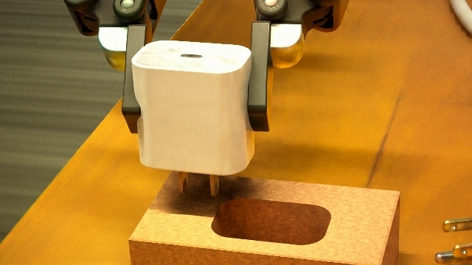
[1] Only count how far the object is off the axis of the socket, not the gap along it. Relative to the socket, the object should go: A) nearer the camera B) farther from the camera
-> A
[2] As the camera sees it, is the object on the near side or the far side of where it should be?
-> the far side
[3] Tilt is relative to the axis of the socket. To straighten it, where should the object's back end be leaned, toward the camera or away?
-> It should be leaned toward the camera.
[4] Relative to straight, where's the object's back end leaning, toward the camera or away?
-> It's leaning away from the camera.
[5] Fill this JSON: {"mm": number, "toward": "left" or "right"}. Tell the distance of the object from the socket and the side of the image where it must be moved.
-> {"mm": 26.8, "toward": "right"}
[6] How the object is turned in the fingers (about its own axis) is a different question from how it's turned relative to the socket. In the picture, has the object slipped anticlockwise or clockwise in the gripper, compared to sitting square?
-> clockwise
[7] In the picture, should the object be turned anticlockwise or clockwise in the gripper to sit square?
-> anticlockwise
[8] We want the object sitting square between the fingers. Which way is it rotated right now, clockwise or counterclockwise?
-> Right now it's rotated clockwise, by 10°.
